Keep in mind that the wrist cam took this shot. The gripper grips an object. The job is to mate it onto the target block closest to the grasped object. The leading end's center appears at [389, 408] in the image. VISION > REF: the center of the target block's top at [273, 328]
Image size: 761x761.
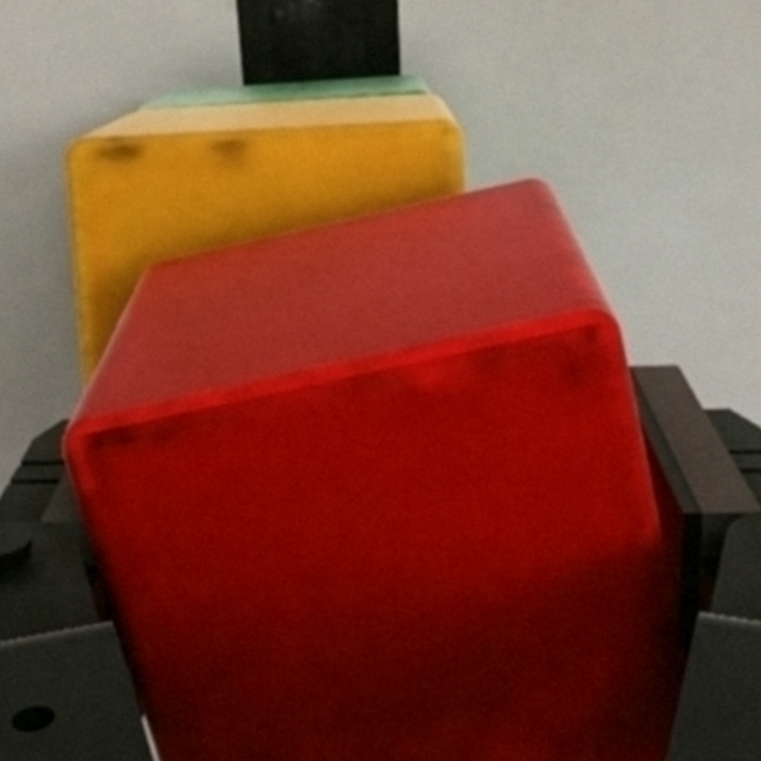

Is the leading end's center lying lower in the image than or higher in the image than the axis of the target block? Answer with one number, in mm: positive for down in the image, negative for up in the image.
+8

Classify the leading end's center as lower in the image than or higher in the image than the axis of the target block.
Lower

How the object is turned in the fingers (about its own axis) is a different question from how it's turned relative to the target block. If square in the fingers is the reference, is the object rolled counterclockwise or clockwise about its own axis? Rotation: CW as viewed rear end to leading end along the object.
Counterclockwise

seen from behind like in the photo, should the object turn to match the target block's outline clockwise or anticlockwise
clockwise

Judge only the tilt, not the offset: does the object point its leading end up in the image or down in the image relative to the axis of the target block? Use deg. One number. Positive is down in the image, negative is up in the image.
-7.0

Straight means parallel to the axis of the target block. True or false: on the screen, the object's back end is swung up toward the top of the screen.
False
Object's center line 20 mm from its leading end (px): [392, 486]
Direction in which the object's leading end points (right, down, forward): [0.01, -0.26, 0.97]
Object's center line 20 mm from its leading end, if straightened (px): [390, 464]
